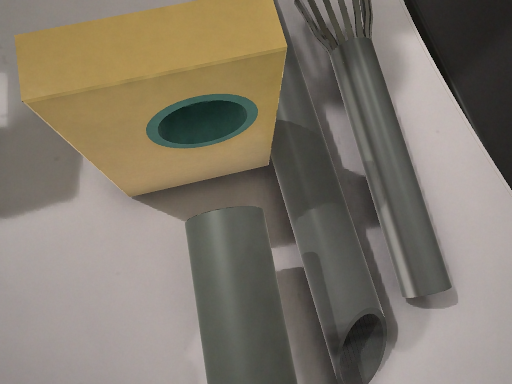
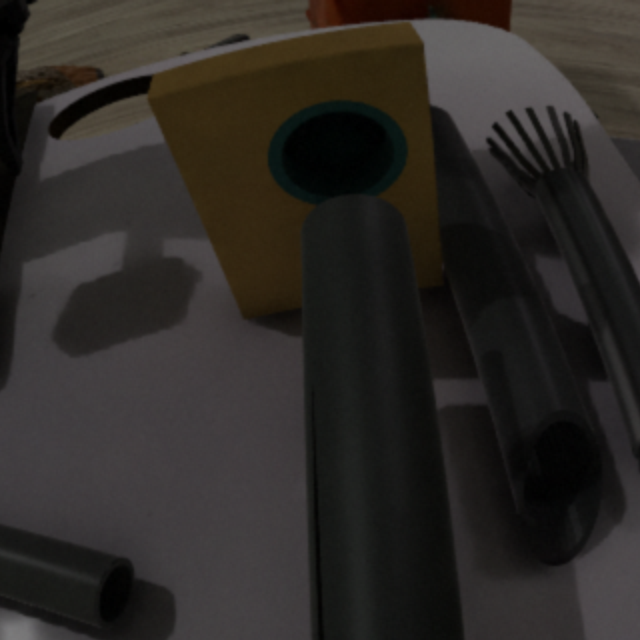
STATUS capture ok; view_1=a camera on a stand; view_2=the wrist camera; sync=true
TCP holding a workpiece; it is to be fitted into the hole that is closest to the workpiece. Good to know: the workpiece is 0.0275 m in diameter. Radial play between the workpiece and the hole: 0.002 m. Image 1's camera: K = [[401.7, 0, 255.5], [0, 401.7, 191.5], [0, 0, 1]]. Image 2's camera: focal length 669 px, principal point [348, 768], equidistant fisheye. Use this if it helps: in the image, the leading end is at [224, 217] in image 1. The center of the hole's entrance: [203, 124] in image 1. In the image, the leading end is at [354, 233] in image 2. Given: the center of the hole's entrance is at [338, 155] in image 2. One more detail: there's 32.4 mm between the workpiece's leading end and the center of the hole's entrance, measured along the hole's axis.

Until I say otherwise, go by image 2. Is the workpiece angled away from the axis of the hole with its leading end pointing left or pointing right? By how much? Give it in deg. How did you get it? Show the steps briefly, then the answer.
Leading end at [354, 233]
50 mm back along its center line: [366, 362]
If it were straight, that would be at [380, 361]
The difference has a component of 13.8 px left
At about 4.57 px/mm, that's 13.8 / 4.57 = 3.0 mm
Its back end leans asin(3.0 / 50) = 3° that way, so its leading end points right
=> 3° right
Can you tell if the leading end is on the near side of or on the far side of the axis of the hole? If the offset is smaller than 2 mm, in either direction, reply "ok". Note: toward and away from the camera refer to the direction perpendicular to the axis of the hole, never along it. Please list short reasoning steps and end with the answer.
Image 2: leading end at [354, 233], hole at [338, 155]
Image 1: leading end at [224, 217], hole at [203, 124]
Let g be the gap along the axis, d the offset away from image 2's camera, and s the offset to the right in image 2
s ≈ -0.3 mm
In image 2 it looks 22.6 mm out along the axis: 0.5 g + 0.87 d = 22.6
In image 1 it looks 32.4 mm out along the axis: 0.9 g + 0.43 d - 0.01 s = 32.4
Solving: g = 32.5 mm, d = 7.3 mm
=> far side
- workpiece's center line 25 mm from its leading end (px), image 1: [236, 290]
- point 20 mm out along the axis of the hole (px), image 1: [215, 177]
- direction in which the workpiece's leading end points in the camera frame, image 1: [-0.18, -0.95, 0.26]
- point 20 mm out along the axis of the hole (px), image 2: [345, 188]
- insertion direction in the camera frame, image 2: [-0.11, -0.98, 0.14]
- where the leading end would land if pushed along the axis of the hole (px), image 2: [341, 175]
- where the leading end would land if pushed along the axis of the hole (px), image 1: [204, 133]
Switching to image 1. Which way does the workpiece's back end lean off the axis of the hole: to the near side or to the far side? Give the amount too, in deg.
0°
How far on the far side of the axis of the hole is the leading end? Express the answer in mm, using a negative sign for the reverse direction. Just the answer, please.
7.5
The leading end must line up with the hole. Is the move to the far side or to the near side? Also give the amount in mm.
7.5 mm to the near side
